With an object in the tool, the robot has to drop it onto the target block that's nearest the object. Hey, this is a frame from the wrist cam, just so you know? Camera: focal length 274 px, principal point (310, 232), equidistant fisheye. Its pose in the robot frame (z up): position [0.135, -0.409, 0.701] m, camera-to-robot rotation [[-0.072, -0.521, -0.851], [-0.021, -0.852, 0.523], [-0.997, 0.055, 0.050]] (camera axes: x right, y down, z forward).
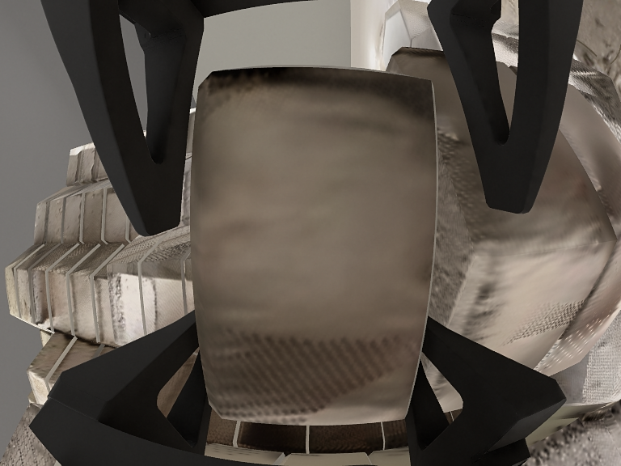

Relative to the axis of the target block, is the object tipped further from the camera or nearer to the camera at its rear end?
Nearer
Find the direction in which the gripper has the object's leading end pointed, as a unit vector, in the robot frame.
[-0.10, -0.03, -0.99]
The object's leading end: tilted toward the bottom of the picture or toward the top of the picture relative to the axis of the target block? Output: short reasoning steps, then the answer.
Leading end at (366, 234)
50 mm back along its center line: (287, 233)
If it were straight, that would be at (288, 239)
The difference has a component of 5.9 px toward the top of the picture
At about 1.58 px/mm, that's 5.9 / 1.58 = 3.7 mm
Its rear end leans asin(3.7 / 50) = 4° that way, so its leading end points toward the bottom of the picture
Answer: Down
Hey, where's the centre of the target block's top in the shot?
(385, 235)
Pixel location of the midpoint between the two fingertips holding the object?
(310, 310)
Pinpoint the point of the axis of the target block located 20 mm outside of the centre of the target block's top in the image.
(355, 237)
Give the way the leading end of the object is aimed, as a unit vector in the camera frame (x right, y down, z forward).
[1.00, 0.02, 0.01]
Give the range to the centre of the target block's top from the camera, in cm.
17.9 cm
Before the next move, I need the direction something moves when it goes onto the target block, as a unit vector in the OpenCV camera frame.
[1.00, -0.06, -0.05]
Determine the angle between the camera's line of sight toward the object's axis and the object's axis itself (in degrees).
77°
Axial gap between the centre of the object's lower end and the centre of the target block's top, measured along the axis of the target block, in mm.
13.0 mm
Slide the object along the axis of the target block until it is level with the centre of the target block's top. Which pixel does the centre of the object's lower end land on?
(386, 233)
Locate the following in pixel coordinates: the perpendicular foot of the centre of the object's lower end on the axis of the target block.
(366, 236)
